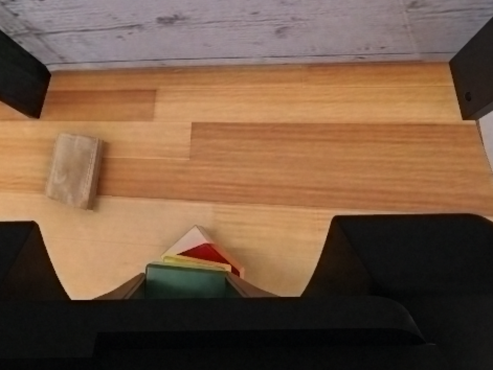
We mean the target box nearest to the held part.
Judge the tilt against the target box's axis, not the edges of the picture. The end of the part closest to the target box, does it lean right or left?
It leans left.
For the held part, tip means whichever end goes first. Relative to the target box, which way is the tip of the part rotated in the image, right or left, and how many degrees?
Left, 12 degrees
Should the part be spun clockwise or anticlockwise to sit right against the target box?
clockwise
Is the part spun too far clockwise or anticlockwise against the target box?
anticlockwise
